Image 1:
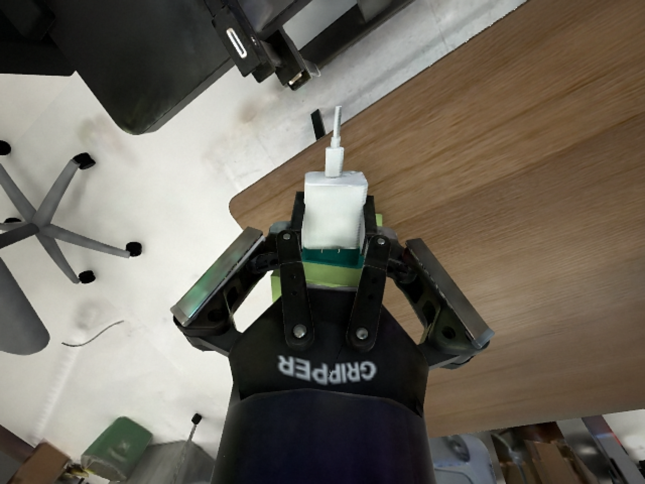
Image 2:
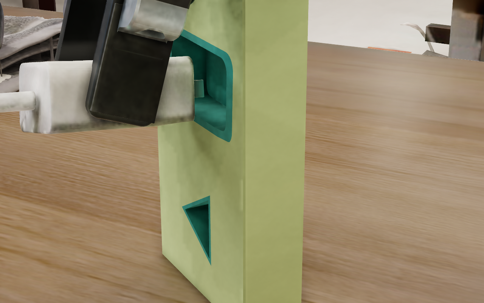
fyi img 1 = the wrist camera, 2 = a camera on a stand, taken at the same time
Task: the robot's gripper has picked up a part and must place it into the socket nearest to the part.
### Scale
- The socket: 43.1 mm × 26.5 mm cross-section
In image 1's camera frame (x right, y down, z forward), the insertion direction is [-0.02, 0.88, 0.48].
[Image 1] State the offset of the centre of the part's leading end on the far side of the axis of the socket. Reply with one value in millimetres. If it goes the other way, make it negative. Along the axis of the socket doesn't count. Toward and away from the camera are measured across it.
+2.5

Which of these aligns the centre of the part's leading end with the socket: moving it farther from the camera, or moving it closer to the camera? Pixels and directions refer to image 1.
Closer

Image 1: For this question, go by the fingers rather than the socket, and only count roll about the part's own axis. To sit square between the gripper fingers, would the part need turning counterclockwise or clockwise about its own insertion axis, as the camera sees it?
Clockwise

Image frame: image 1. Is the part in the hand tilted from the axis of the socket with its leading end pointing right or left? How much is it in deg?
1 degree left

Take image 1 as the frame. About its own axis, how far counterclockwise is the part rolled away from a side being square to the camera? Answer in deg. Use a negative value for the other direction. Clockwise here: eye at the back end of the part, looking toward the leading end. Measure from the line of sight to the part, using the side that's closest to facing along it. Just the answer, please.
+9

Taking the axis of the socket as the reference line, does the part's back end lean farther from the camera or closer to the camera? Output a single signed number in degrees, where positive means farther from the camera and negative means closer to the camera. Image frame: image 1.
-5

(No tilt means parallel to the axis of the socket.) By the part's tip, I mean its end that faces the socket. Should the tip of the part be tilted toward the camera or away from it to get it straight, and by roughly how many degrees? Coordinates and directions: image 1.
Toward the camera, 5°

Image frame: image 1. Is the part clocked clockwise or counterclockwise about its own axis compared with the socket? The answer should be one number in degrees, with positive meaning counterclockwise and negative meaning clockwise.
+16
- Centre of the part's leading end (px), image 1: (329, 250)
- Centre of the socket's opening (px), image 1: (329, 253)
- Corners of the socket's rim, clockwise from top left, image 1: (305, 241), (360, 247), (357, 266), (296, 259)
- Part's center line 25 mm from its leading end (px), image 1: (331, 221)
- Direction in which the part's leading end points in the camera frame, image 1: [-0.04, 0.83, 0.56]
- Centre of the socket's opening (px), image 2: (197, 81)
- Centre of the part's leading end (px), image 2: (196, 88)
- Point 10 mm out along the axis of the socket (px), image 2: (171, 85)
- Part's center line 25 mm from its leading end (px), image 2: (127, 92)
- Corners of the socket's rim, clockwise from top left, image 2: (170, 30), (226, 57), (226, 135), (173, 100)
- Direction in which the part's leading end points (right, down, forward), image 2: [0.89, -0.08, 0.44]
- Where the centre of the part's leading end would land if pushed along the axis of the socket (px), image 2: (198, 88)
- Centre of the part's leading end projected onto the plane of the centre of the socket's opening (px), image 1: (329, 251)

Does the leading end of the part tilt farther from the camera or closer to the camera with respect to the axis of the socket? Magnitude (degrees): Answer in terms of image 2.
0 degrees
